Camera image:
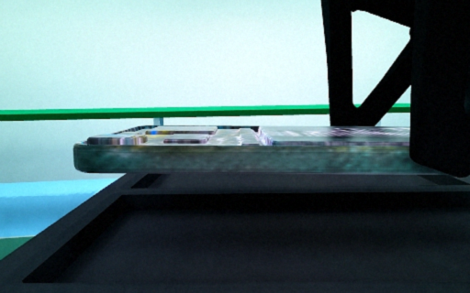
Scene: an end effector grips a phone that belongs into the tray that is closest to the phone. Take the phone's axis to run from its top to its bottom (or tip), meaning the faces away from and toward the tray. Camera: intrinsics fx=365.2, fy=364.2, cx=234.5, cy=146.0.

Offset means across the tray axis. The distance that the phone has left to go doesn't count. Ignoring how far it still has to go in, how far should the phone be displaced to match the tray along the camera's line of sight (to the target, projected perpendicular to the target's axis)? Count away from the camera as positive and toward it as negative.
-1.7 mm
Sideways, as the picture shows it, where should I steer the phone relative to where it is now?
Further left
